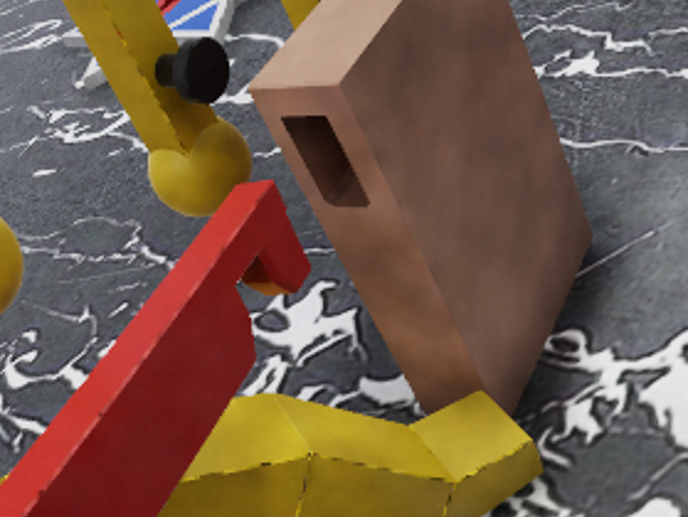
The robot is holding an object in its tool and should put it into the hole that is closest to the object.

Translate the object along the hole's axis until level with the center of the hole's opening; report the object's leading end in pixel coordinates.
(334, 149)
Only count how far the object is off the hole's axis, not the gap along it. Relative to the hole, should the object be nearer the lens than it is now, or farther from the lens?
Farther
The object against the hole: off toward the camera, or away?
toward the camera
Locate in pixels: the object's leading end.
(276, 227)
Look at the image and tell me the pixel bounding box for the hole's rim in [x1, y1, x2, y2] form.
[279, 115, 373, 208]
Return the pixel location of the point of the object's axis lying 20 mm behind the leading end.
(209, 325)
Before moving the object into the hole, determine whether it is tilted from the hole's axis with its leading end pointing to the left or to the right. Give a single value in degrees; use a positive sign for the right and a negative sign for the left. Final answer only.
-2
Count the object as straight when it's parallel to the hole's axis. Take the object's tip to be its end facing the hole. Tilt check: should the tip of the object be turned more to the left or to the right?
right
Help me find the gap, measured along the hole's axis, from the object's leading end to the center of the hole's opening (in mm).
16 mm
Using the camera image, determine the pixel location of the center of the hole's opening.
(327, 163)
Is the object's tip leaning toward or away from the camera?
It's leaning away from the camera.
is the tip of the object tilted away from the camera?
yes
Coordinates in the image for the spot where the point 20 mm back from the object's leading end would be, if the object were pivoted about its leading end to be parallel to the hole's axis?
(193, 337)
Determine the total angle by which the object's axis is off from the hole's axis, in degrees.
13°
